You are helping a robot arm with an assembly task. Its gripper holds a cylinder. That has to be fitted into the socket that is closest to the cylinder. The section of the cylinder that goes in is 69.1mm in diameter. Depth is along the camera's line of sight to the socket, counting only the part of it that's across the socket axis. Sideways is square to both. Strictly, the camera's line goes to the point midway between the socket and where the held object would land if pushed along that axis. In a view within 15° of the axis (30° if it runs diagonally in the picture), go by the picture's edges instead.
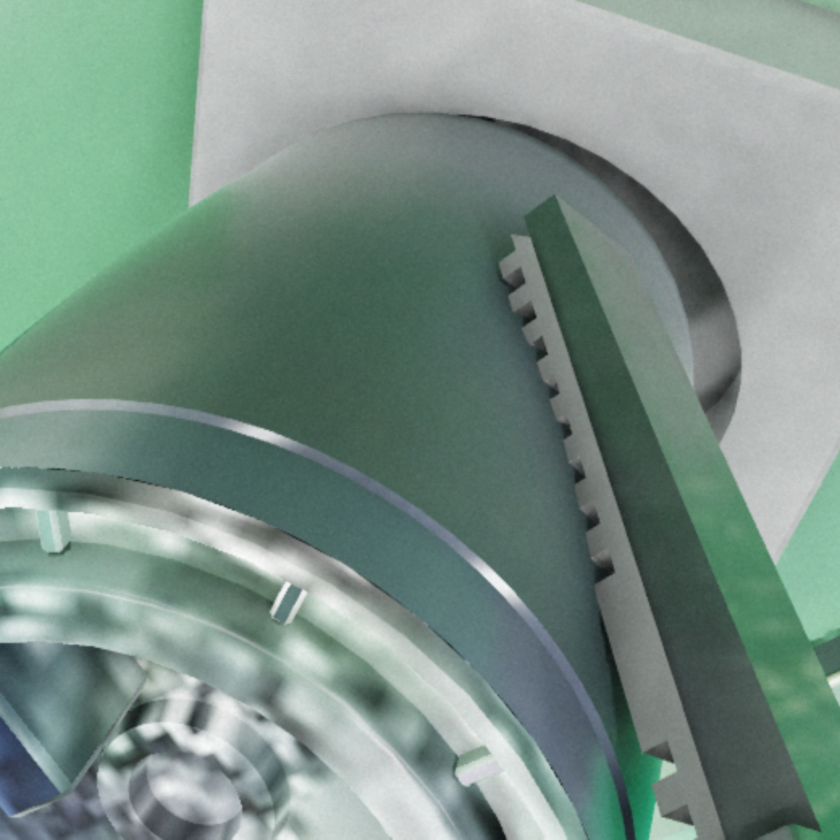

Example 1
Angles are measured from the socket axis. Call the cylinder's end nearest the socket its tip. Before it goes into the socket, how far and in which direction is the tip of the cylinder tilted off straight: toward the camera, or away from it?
17° away from the camera

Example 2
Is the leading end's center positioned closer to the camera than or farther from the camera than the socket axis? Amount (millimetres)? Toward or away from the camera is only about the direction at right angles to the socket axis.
0 mm
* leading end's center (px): (433, 360)
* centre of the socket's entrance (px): (489, 336)
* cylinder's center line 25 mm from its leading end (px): (383, 448)
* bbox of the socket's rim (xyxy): [262, 114, 739, 519]
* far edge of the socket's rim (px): (409, 481)
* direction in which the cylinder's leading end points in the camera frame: [0.19, -0.30, 0.93]
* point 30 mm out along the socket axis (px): (413, 485)
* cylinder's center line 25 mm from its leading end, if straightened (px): (361, 490)
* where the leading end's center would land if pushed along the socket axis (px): (456, 317)
